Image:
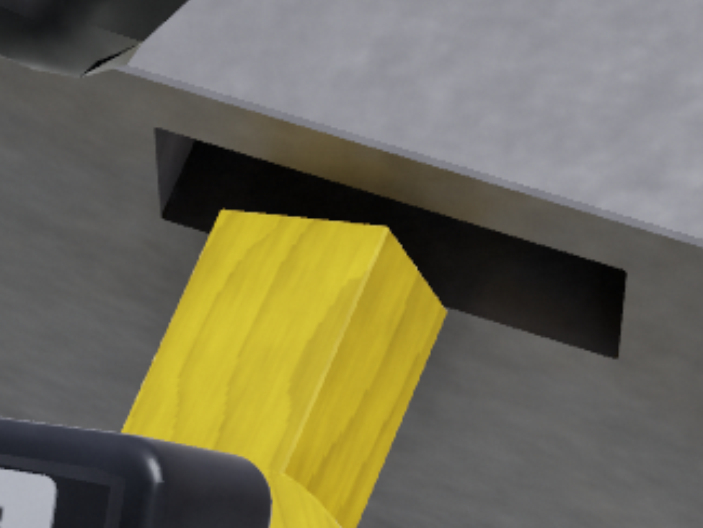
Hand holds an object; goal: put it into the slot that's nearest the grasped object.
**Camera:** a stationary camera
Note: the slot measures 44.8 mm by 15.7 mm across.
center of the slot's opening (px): (387, 244)
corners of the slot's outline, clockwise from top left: (154, 126), (627, 270), (618, 360), (160, 218)
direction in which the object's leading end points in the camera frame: [0.37, -0.85, 0.39]
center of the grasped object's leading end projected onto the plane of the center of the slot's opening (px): (348, 227)

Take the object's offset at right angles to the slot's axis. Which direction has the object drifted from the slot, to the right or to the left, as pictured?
It has drifted to the left.

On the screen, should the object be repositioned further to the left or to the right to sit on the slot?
It should be repositioned further to the right.

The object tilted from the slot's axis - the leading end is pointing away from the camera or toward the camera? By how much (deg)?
toward, 4°

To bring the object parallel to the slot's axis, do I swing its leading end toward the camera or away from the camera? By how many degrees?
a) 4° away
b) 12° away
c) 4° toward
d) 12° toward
a

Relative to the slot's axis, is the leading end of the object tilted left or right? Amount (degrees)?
0°

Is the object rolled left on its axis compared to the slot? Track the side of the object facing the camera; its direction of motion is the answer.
yes

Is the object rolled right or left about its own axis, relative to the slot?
left
